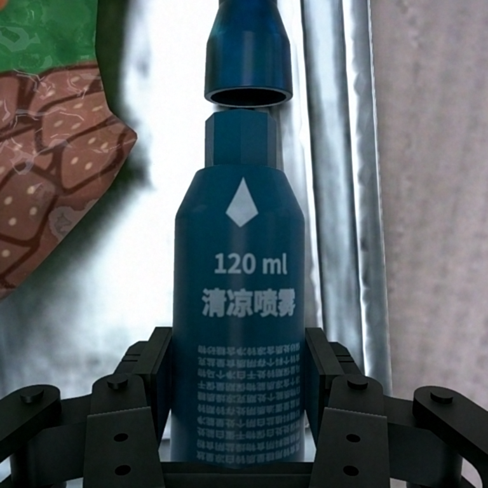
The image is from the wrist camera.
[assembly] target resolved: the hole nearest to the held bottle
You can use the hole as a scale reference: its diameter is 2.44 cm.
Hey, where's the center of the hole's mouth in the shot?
[248, 98]
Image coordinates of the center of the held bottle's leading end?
[240, 121]
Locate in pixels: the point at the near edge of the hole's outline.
[248, 88]
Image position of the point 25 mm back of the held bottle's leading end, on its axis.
[239, 196]
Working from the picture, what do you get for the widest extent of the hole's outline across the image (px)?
75
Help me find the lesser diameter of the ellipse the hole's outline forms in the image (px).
18
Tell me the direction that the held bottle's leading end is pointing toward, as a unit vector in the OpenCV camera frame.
[0.01, -1.00, 0.07]
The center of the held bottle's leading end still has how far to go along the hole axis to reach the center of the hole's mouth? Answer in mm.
7.5 mm
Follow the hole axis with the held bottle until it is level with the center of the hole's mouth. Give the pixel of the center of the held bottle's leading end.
[240, 98]
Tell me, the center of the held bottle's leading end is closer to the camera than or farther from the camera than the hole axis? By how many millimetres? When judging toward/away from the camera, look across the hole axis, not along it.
0.3 mm farther
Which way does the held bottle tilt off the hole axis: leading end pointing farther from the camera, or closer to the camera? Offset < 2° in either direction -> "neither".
Farther
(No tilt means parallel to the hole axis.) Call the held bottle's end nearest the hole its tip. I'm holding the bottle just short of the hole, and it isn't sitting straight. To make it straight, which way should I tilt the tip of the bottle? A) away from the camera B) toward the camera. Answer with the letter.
B
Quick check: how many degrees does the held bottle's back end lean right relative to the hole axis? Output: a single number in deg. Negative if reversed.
-0.9
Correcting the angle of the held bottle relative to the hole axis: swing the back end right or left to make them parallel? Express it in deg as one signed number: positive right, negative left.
0.9
